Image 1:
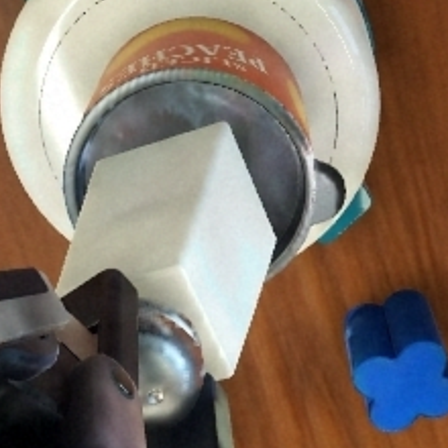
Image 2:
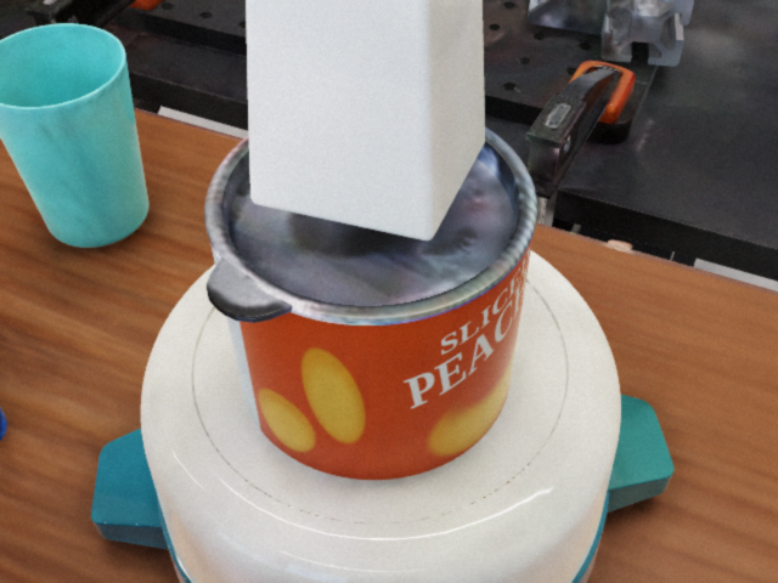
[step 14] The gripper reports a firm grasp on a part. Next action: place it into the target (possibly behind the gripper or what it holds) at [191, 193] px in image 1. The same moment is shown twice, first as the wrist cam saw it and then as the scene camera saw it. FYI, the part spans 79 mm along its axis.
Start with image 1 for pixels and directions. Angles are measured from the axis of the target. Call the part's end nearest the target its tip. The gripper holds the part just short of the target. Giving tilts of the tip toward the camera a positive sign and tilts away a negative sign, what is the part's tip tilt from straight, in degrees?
+5.2°
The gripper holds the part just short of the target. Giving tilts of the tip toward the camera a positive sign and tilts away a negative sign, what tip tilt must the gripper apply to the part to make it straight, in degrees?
-5.2°
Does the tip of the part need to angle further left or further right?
Further left
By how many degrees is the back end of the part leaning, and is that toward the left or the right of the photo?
4.4°, toward the left.
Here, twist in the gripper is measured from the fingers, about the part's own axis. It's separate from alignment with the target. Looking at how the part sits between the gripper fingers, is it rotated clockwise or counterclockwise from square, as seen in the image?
Clockwise
